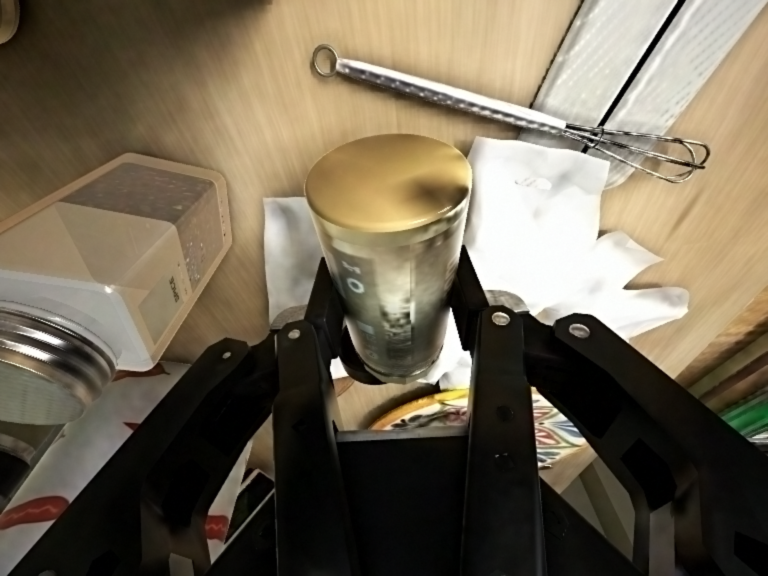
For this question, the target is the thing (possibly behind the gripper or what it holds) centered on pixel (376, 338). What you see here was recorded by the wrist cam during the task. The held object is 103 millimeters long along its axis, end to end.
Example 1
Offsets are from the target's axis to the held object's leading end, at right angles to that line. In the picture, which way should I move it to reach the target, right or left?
left
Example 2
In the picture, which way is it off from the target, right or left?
right
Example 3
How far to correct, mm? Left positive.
12.0 mm
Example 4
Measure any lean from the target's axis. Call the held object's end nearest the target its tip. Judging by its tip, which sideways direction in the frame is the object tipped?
Left
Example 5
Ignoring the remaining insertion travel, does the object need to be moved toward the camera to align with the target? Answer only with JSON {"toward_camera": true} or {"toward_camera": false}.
{"toward_camera": false}
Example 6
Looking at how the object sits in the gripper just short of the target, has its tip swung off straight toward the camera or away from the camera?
Its tip has swung 13.1° away from the camera.
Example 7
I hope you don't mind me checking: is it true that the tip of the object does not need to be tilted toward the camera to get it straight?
No
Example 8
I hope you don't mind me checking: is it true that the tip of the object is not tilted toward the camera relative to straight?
Yes
